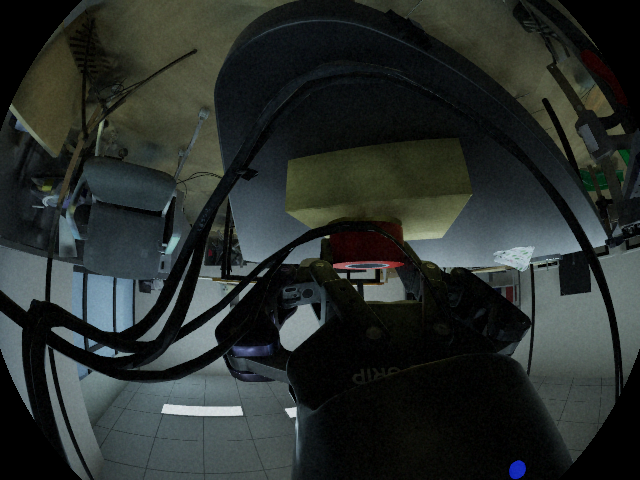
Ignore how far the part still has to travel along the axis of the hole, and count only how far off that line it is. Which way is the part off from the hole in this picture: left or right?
right

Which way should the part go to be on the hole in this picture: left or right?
left

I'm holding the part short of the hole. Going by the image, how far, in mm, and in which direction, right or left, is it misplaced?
1.2 mm, right
